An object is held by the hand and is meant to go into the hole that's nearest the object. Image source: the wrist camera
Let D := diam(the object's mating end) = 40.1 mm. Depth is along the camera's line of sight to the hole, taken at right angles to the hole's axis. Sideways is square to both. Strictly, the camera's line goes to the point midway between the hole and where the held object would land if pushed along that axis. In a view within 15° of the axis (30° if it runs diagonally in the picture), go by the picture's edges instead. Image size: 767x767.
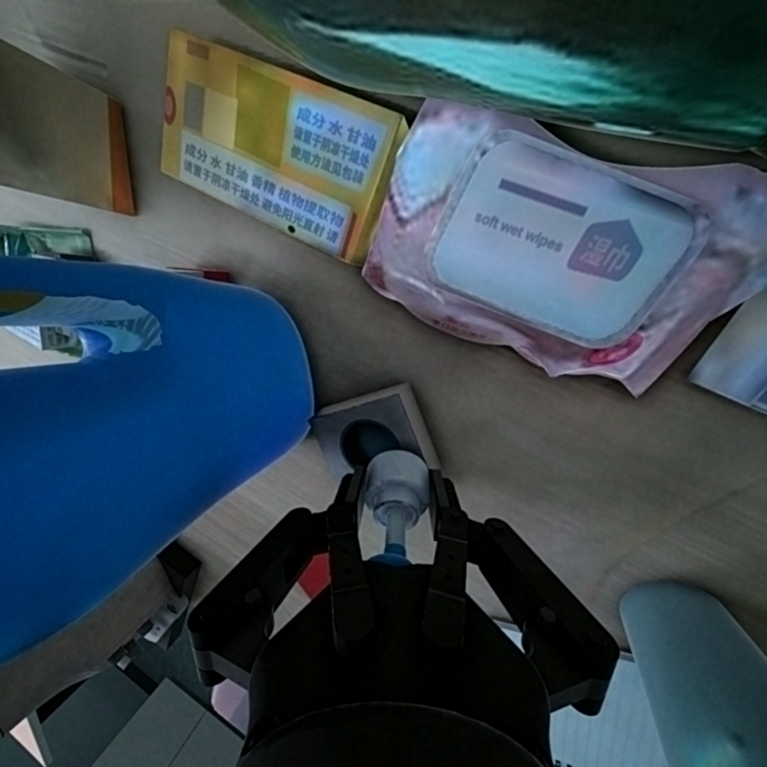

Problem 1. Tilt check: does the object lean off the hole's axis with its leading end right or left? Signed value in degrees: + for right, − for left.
-18
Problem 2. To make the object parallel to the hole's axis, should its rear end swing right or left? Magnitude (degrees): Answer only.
left, 18°
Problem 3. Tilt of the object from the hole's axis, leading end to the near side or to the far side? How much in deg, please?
near side, 1°
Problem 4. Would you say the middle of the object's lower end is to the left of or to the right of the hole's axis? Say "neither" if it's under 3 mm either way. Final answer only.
right
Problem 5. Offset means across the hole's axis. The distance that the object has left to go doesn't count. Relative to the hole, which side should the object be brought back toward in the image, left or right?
Left
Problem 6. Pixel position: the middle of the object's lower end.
(397, 473)
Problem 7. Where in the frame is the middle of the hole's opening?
(369, 450)
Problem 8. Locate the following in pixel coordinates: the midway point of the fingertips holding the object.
(396, 485)
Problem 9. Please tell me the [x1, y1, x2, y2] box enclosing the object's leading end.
[367, 449, 428, 495]
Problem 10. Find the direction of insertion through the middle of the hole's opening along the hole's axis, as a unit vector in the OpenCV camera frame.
[0.33, -0.29, 0.90]
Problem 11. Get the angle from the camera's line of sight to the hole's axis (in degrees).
37°
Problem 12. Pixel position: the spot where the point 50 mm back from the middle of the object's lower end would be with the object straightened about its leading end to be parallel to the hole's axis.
(369, 531)
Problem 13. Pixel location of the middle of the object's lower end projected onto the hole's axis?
(366, 454)
